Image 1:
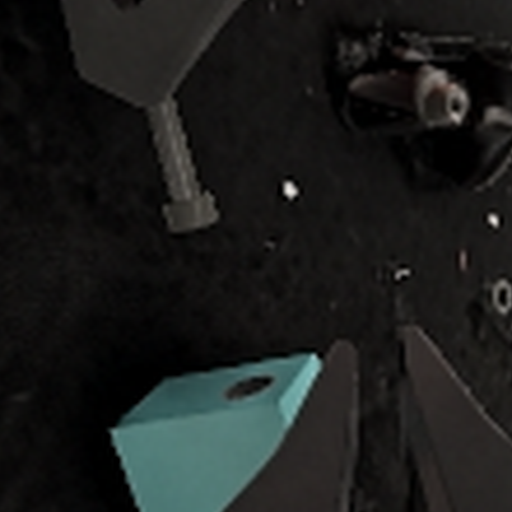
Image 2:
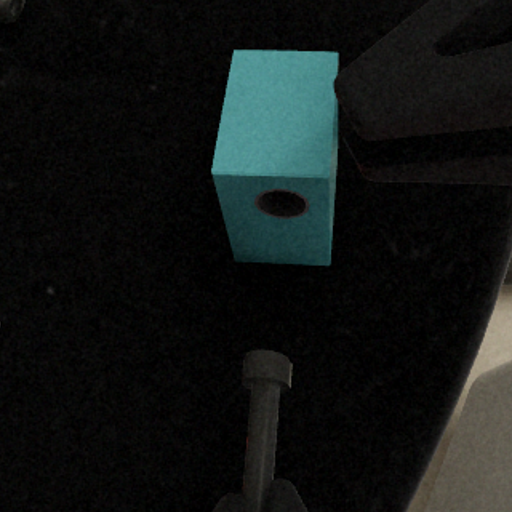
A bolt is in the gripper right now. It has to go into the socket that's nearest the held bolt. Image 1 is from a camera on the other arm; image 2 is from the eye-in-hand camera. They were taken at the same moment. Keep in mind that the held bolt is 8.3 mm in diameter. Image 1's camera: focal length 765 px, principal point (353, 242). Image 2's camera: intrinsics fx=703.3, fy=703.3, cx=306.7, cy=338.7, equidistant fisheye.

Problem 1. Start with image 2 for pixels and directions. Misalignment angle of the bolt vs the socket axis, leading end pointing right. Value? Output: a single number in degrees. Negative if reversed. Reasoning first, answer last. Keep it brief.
Leading end at (268, 357)
20 mm back along its center line: (257, 472)
If it were straight, that would be at (257, 473)
The difference has a component of 0.1 px right
At about 6.25 px/mm, that's 0.1 / 6.25 = 0.0 mm
Its rear end leans asin(0.0 / 20) = 0° that way
=> 0
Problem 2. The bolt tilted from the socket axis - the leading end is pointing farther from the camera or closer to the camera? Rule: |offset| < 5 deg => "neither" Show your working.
If it were straight, the bolt would be seen about 70° from end-on
It's seen about 68° from end-on
Its rear end leans 70 - 68 = 2° closer to the camera, so its leading end points farther from the camera
=> neither
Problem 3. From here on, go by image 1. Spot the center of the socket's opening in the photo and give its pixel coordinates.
(249, 387)
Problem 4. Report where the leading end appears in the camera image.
(195, 227)
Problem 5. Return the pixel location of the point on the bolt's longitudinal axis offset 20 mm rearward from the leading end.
(163, 113)
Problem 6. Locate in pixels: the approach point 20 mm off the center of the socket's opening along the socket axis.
(215, 283)
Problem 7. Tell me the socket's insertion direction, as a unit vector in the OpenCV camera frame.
[0.27, 0.94, 0.19]
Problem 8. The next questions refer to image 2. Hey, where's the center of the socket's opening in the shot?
(281, 204)
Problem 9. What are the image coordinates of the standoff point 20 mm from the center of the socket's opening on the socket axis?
(271, 300)
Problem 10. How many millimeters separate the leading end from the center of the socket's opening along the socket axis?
30.4 mm
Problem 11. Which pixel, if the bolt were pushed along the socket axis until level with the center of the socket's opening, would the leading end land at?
(284, 204)
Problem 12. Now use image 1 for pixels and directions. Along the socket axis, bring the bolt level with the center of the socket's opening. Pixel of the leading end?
(247, 388)
